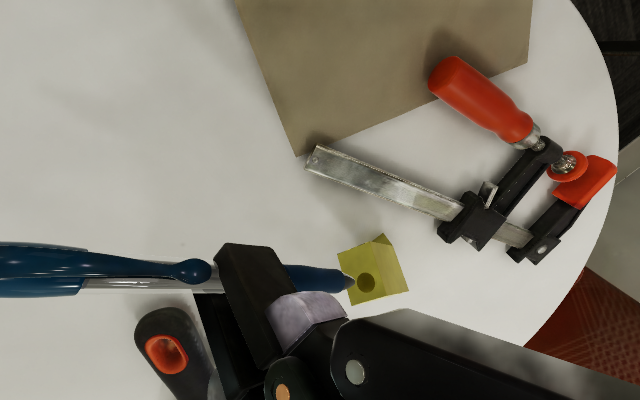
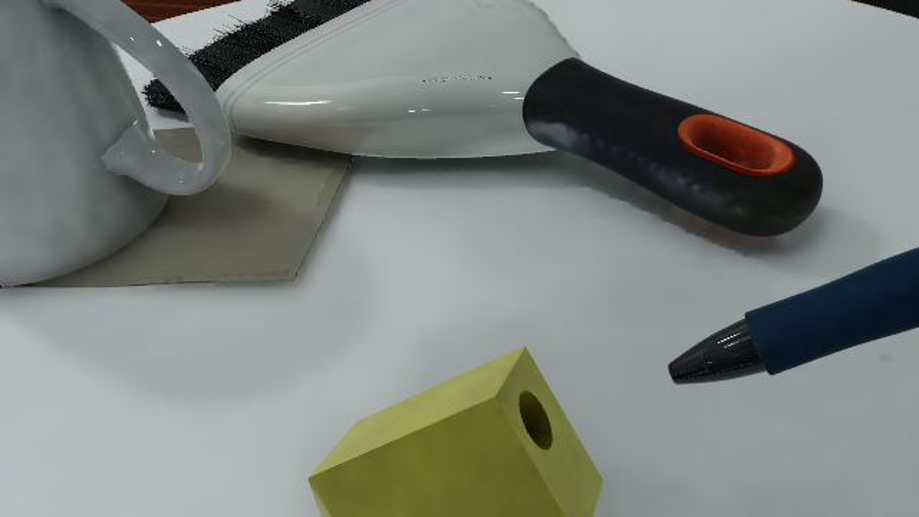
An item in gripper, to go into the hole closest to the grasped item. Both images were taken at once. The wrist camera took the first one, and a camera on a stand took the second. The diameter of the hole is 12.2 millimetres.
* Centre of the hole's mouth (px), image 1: (365, 282)
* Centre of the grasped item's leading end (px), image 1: (352, 281)
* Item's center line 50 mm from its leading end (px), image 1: (285, 278)
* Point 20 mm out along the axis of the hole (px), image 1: (351, 283)
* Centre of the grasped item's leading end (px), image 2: (671, 374)
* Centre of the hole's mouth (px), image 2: (535, 420)
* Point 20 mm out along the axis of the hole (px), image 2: (627, 382)
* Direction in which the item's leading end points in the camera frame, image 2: [-0.87, 0.37, 0.33]
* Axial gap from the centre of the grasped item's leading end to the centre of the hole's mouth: 30 mm
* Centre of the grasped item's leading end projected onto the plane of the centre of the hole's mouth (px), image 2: (528, 433)
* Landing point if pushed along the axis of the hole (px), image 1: (374, 280)
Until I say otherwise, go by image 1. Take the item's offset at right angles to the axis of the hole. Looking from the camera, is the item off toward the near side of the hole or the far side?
Near side
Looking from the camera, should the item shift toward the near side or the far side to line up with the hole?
Far side
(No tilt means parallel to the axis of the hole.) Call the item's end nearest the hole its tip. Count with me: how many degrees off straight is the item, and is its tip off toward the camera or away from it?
4.2 degrees, toward the camera.
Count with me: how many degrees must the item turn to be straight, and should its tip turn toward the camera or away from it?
4.2 degrees, away from the camera.
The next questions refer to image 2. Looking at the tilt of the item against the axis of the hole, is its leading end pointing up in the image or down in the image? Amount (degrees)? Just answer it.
Up, 2.8°
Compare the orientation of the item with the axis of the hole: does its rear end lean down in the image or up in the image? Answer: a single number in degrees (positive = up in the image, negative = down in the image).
-2.8
